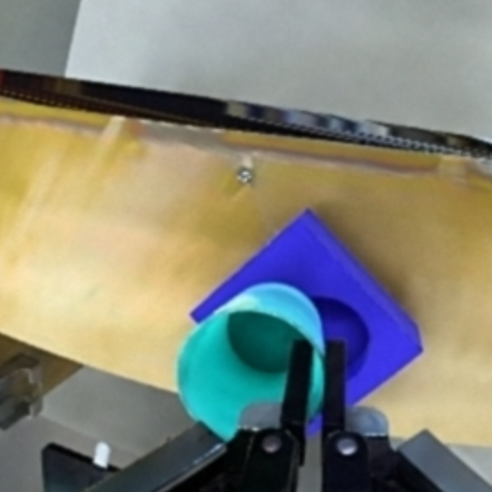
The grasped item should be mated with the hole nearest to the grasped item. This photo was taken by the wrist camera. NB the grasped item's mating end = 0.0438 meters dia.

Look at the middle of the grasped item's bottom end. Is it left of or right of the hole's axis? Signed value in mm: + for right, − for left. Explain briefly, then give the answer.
Leading end at x=272, y=329, hole at x=319, y=344
Gap along the axis ≈ 15.9 mm
Pushed straight in, it lands at x=279, y=317
Its miss has a component of 47.1 px left
Scale that way ≈ 2.17 px/mm
Offset = 47.1 / 2.17 = 21.7 mm
Answer: -21.7
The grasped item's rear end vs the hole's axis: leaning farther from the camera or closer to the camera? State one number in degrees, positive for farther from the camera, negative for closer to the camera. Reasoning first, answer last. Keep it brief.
If it were straight, the grasped item would be seen about 23° from end-on
It's seen about 16° from end-on
Its rear end leans 23 - 16 = 7° closer to the camera, so its leading end points farther from the camera
Answer: -7
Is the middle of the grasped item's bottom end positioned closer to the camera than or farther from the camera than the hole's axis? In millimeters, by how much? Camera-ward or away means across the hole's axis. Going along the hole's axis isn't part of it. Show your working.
Leading end at x=272, y=329, hole at x=319, y=344
Gap along the axis ≈ 15.9 mm
Pushed straight in, it lands at x=279, y=317
Its miss has a component of 10.8 px closer to the camera
Scale that way ≈ 1.98 px/mm
Offset = 10.8 / 1.98 = 5.5 mm
Answer: 5.5 mm closer
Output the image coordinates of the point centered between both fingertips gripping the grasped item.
x=319, y=355
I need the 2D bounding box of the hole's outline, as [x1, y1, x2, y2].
[269, 296, 370, 388]
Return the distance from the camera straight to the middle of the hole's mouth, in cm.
25.3 cm
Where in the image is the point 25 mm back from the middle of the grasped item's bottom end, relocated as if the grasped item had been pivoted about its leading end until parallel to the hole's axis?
x=261, y=350
